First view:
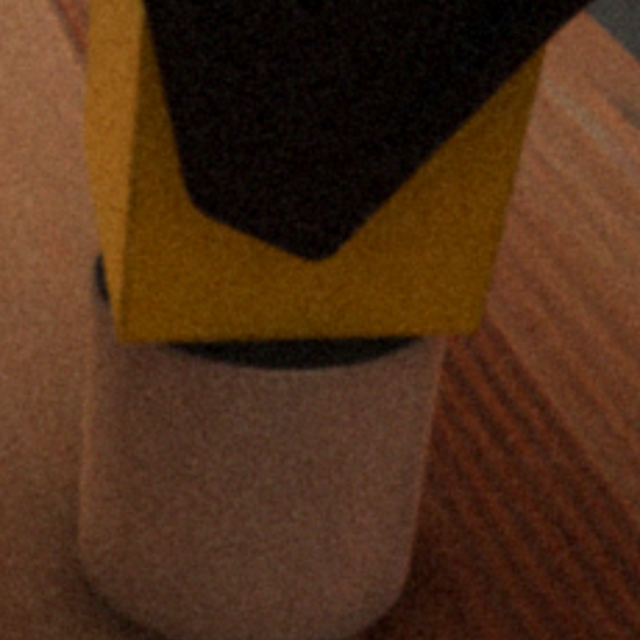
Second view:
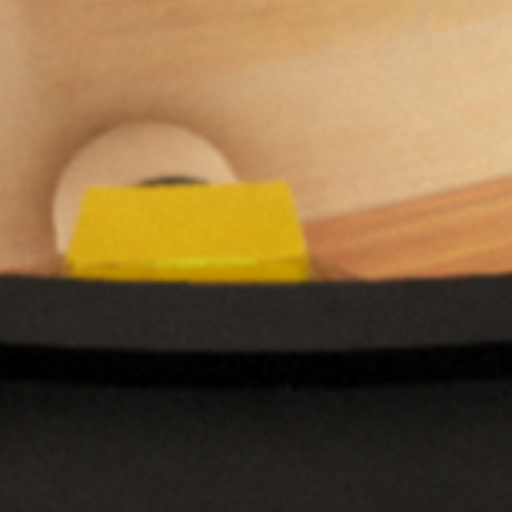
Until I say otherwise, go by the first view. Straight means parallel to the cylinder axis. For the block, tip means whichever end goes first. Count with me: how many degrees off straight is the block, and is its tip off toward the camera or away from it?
9 degrees, away from the camera.
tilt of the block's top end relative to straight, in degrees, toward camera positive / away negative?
+9°
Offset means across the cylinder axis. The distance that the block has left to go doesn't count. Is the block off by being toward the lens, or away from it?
Away from the lens, 2.3 mm.
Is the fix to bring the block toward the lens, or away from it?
Toward the lens, 2.3 mm.
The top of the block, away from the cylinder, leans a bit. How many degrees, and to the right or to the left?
2° to the right
